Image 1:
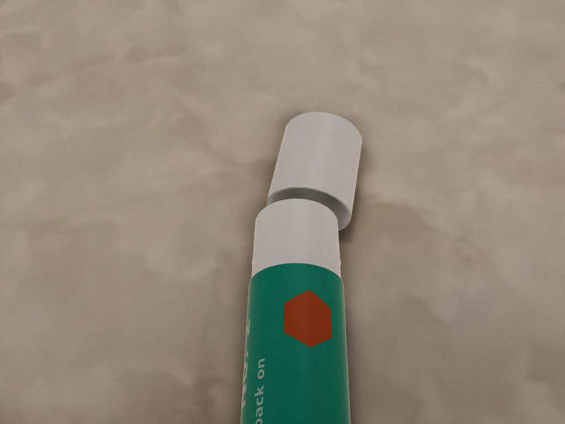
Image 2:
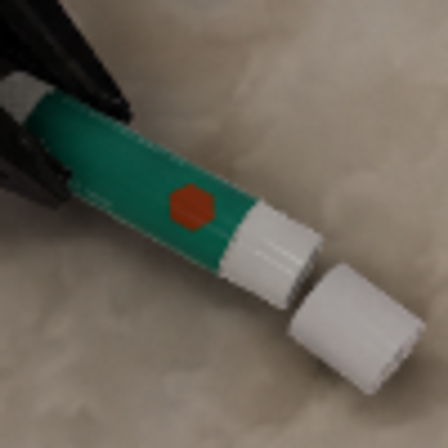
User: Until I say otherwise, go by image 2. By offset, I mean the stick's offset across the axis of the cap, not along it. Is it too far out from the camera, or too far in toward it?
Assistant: Too far in toward the camera, 2 mm.
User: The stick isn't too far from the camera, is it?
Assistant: No, it isn't.
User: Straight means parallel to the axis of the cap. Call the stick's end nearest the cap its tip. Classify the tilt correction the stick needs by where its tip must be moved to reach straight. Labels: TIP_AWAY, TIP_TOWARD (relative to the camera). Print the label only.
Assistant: TIP_TOWARD
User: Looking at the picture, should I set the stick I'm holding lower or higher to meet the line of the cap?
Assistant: lower
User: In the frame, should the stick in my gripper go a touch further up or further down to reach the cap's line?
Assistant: down
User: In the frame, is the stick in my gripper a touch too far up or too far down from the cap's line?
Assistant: up
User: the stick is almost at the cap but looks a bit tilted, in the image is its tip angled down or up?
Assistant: its tip is angled up.
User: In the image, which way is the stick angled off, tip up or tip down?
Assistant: Tip up
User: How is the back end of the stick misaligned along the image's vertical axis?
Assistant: Tilted down
